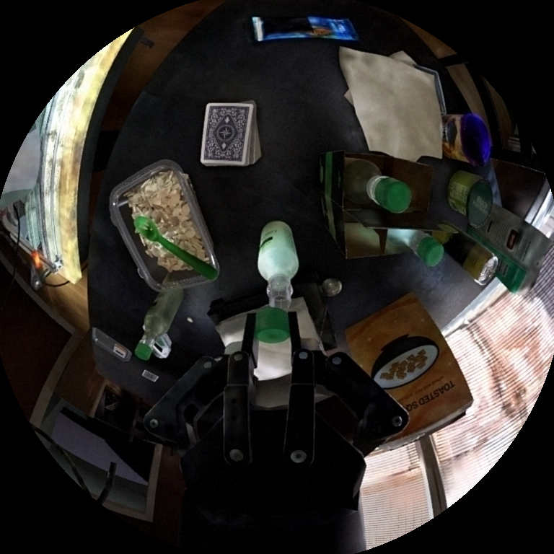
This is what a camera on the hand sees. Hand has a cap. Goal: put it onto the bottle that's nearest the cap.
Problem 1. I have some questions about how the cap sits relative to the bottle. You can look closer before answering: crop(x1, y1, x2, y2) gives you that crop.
crop(230, 260, 330, 360)
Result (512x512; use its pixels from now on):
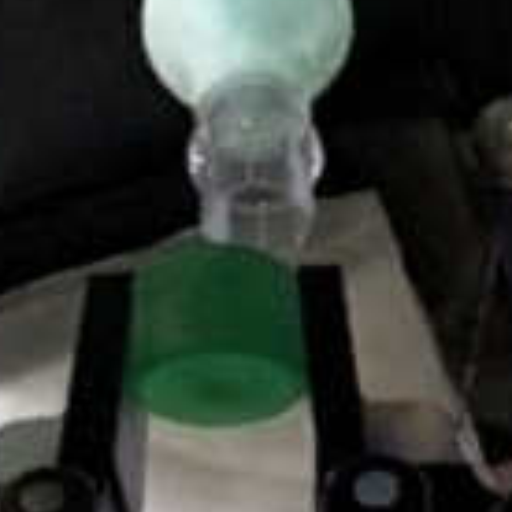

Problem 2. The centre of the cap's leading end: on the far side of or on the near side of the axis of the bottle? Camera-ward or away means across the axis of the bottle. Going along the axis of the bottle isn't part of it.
Near side

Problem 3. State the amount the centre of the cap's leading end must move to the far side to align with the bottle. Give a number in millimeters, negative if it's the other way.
12.9

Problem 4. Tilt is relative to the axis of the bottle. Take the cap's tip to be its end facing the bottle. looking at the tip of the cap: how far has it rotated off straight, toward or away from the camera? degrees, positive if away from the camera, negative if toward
-10°

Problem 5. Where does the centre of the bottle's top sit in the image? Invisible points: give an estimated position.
[257, 222]

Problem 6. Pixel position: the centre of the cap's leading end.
[216, 286]

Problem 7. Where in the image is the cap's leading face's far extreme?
[219, 329]

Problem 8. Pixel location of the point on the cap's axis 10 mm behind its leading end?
[217, 344]

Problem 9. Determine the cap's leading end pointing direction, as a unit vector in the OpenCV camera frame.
[-0.03, -0.71, 0.71]

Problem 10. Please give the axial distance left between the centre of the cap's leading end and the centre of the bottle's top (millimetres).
27.7 mm

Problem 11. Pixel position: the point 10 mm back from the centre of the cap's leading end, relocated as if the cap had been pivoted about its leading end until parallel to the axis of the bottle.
[216, 337]

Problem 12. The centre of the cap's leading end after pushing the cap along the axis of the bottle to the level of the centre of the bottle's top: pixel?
[215, 167]
